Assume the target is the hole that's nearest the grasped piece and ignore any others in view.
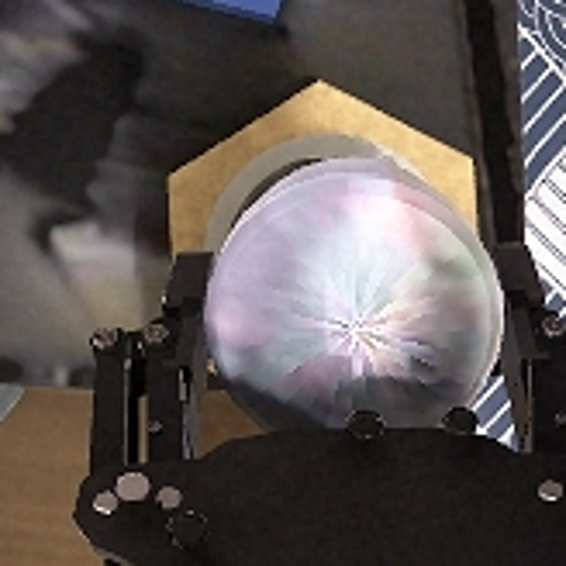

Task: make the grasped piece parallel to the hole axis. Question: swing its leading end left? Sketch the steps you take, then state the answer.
Leading end at [351, 272]
30 mm back along its center line: [353, 303]
If it were straight, that would be at [377, 287]
The difference has a component of 23.9 px left
At about 4.49 px/mm, that's 23.9 / 4.49 = 5.3 mm
Its tail end leans asin(5.3 / 30) = 10° that way, so its leading end points right
=> Yes

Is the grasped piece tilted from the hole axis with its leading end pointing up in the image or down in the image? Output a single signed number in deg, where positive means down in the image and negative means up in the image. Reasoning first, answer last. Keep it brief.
Leading end at [351, 272]
30 mm back along its center line: [353, 303]
If it were straight, that would be at [377, 287]
The difference has a component of 15.4 px down in the image
At about 4.45 px/mm, that's 15.4 / 4.45 = 3.5 mm
Its tail end leans asin(3.5 / 30) = 7° that way, so its leading end points up in the image
=> -7

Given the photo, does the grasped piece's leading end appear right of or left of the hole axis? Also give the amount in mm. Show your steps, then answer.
Leading end at [351, 272], hole at [330, 258]
Gap along the axis ≈ 36.6 mm
Pushed straight in, it lands at [328, 259]
Its miss has a component of 2.2 px left
Scale that way ≈ 3.31 px/mm
Offset = 2.2 / 3.31 = 0.7 mm
=> Left, 0.7 mm
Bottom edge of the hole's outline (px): [330, 359]
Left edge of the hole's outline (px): [225, 258]
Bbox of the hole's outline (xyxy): [226, 155, 431, 359]
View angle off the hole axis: 11°
